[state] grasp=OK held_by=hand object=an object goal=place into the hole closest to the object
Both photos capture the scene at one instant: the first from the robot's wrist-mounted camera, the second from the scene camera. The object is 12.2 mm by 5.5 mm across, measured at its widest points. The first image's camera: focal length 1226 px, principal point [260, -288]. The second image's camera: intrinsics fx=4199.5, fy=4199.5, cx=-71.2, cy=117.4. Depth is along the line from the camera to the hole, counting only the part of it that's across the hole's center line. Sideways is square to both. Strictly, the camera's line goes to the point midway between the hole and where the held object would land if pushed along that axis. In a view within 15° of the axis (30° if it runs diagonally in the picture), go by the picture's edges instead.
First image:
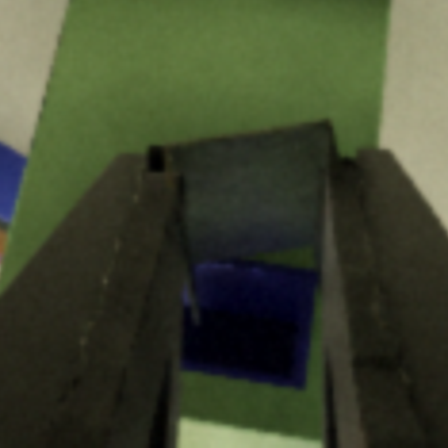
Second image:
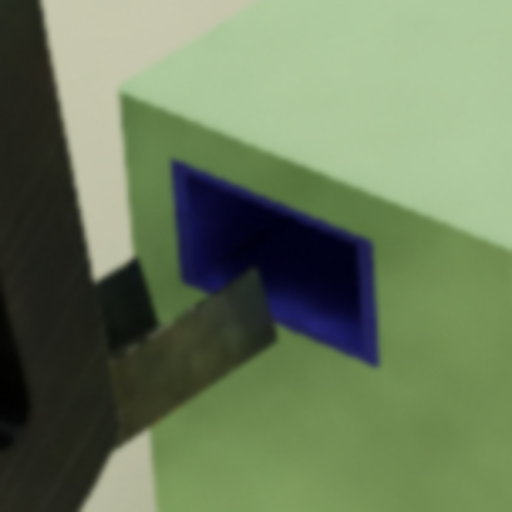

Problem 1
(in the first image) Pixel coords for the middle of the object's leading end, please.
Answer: [256, 281]

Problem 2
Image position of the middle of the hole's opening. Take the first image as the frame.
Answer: [215, 313]

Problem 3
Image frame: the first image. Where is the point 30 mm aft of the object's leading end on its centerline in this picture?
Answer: [253, 185]

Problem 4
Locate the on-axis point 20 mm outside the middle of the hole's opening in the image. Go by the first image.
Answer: [208, 258]

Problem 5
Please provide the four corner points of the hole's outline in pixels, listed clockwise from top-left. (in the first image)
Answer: [144, 251], [303, 276], [291, 378], [125, 351]

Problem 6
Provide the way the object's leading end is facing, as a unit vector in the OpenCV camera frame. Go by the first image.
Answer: [0.01, 0.60, 0.80]

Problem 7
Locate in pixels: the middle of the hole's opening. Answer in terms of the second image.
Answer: [273, 262]

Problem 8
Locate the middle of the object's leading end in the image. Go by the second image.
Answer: [205, 298]

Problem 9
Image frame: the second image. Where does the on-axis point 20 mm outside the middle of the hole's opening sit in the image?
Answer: [71, 396]

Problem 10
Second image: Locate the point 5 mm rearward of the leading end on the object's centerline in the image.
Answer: [156, 330]

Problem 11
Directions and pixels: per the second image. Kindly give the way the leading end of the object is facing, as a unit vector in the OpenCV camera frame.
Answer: [0.70, -0.41, 0.58]

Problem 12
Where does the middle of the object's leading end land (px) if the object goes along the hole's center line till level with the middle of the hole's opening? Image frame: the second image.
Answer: [237, 277]

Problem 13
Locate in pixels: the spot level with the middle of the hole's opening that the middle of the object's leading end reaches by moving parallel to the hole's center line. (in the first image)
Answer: [256, 290]

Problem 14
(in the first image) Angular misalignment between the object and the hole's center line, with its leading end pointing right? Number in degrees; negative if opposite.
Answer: 0

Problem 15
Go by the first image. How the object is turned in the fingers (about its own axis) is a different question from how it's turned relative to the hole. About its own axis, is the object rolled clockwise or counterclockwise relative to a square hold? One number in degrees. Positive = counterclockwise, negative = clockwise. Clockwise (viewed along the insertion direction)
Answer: 10

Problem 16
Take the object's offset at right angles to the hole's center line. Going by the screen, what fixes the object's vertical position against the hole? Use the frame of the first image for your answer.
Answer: Bring it lower

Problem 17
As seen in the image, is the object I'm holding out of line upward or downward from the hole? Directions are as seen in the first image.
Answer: upward

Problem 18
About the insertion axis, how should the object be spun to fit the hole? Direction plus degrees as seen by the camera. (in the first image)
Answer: CW 17°

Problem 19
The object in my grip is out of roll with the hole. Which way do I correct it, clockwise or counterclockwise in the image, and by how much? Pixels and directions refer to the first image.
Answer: Clockwise, by 17°.

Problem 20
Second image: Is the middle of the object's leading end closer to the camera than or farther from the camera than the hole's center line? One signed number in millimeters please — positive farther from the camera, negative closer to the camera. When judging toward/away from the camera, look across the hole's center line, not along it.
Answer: 4
